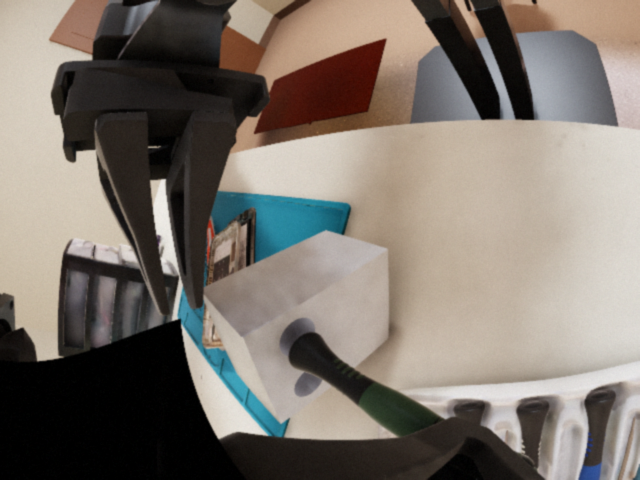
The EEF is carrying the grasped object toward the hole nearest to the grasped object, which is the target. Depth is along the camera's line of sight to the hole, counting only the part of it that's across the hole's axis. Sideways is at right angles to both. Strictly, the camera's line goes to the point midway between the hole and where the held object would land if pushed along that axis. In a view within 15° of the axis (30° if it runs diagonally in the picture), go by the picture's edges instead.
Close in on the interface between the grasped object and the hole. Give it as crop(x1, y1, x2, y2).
crop(280, 260, 490, 470)
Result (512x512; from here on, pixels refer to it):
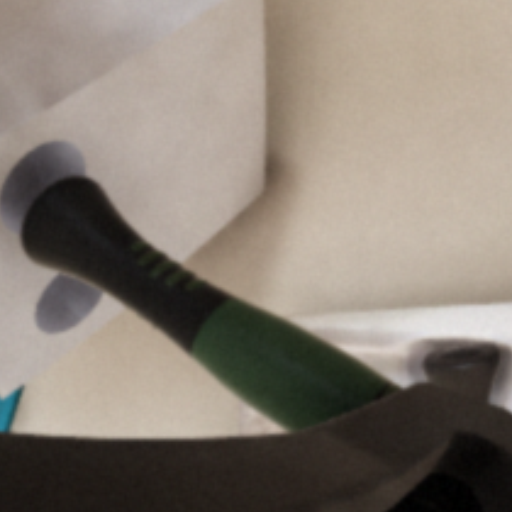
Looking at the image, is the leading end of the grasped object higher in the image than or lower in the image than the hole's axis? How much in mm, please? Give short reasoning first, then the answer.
Leading end at (55, 215), hole at (43, 189)
Gap along the axis ≈ 4.4 mm
Pushed straight in, it lands at (40, 203)
Its miss has a component of 13.5 px toward the bottom of the picture
Scale that way ≈ 5.51 px/mm
Offset = 13.5 / 5.51 = 2.5 mm
=> Lower, 2.5 mm
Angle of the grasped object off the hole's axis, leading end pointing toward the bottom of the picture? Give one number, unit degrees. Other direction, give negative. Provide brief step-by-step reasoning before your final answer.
Leading end at (55, 215)
50 mm back along its center line: (288, 374)
If it were straight, that would be at (286, 377)
The difference has a component of 3.6 px toward the top of the picture
At about 7.29 px/mm, that's 3.6 / 7.29 = 0.5 mm
Its rear end leans asin(0.5 / 50) = 1° that way, so its leading end points toward the bottom of the picture
=> 1
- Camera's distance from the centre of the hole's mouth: 12.4 cm
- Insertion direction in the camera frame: [-0.65, -0.22, 0.72]
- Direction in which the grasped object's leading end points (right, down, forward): [-0.66, -0.22, 0.72]
